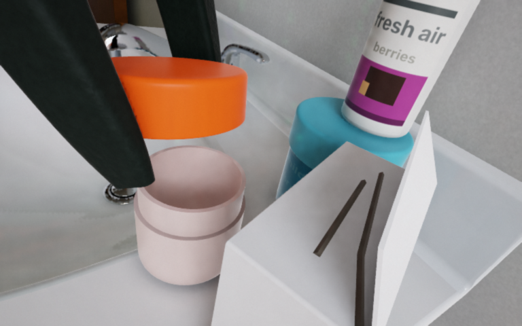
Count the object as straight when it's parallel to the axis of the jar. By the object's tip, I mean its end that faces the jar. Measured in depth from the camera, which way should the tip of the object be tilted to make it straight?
Away from the camera

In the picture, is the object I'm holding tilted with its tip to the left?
No

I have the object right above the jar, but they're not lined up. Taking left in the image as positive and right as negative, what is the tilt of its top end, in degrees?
3.8°

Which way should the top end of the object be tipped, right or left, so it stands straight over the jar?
It should be tipped right.

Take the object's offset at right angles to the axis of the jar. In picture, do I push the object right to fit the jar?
Yes

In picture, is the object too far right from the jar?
No

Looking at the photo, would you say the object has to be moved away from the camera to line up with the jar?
Yes

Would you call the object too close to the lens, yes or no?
Yes

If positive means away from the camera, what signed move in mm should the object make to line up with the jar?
+7.3 mm
